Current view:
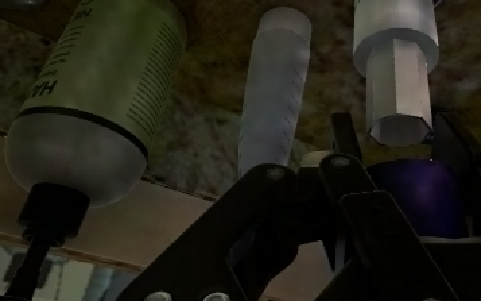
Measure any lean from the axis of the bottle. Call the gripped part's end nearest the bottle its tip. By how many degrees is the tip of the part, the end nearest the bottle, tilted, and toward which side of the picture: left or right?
4° to the left
